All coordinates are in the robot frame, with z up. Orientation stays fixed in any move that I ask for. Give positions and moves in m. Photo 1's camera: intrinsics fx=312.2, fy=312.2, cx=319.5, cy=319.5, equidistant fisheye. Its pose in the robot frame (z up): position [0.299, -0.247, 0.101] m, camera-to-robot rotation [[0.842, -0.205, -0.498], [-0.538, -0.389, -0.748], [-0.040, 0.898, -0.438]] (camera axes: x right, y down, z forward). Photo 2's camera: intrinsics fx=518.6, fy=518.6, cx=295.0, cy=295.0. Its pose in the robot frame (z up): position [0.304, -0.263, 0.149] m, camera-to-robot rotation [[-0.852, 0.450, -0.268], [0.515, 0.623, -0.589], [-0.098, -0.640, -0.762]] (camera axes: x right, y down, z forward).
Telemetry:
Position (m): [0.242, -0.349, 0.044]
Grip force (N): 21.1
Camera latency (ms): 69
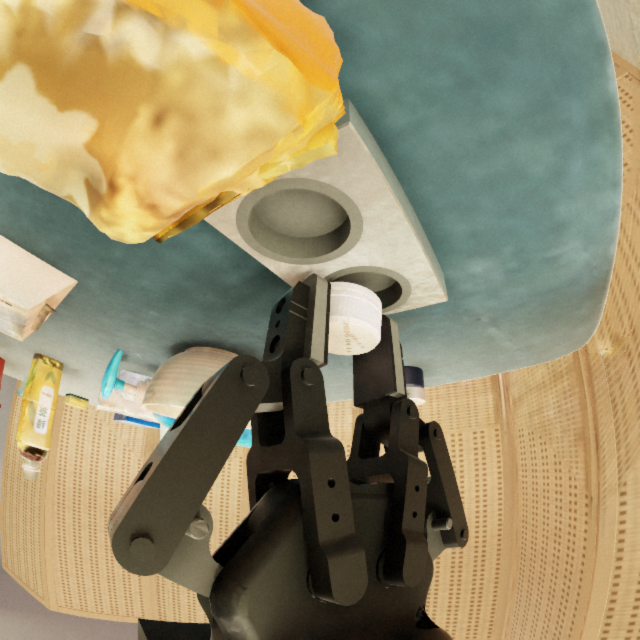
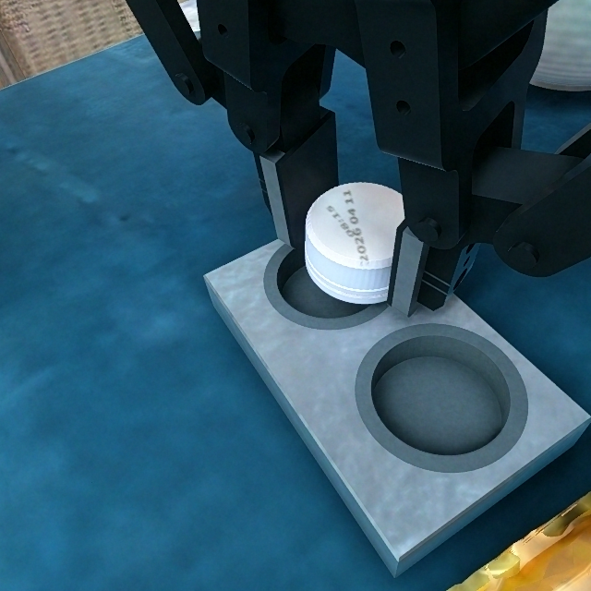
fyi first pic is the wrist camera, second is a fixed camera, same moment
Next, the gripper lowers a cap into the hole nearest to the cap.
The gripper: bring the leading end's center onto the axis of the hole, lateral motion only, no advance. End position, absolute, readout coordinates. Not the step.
[0.250, -0.353, 0.044]

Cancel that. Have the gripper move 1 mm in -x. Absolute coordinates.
[0.241, -0.349, 0.044]

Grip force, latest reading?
21.1 N
